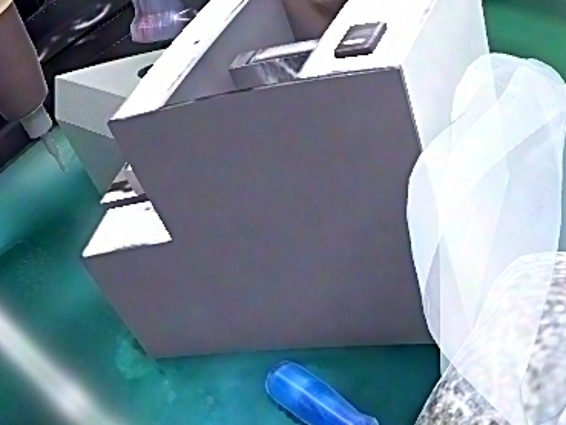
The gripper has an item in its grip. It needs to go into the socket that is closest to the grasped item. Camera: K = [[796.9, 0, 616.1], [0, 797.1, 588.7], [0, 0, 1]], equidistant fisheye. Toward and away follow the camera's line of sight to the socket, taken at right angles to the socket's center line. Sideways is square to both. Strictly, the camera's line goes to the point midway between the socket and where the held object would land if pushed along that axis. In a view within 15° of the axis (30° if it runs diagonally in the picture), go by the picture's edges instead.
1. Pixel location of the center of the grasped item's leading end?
[182, 29]
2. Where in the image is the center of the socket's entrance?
[186, 70]
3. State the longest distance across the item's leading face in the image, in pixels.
103
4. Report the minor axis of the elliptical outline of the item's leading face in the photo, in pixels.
14
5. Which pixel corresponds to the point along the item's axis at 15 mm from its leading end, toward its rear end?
[181, 9]
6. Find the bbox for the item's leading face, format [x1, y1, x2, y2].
[132, 18, 233, 42]
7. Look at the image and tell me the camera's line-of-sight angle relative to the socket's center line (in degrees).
76
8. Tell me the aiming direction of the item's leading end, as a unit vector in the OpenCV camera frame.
[-0.12, 0.64, 0.76]
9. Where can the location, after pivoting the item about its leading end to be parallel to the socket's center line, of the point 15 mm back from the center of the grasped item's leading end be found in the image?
[184, 9]
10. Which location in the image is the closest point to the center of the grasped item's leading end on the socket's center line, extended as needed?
[190, 26]
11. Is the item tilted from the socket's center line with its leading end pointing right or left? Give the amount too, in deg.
9° right
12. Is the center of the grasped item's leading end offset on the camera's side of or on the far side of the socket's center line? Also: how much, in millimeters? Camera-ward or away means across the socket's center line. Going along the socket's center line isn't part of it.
Hard to tell from this view: somewhere between 15.0 mm to the camera's side and 4.0 mm to the far side. I'd look again from closer, or from another side.
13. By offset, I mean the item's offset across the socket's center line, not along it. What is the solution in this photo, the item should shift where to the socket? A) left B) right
B
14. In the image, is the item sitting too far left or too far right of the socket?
Left
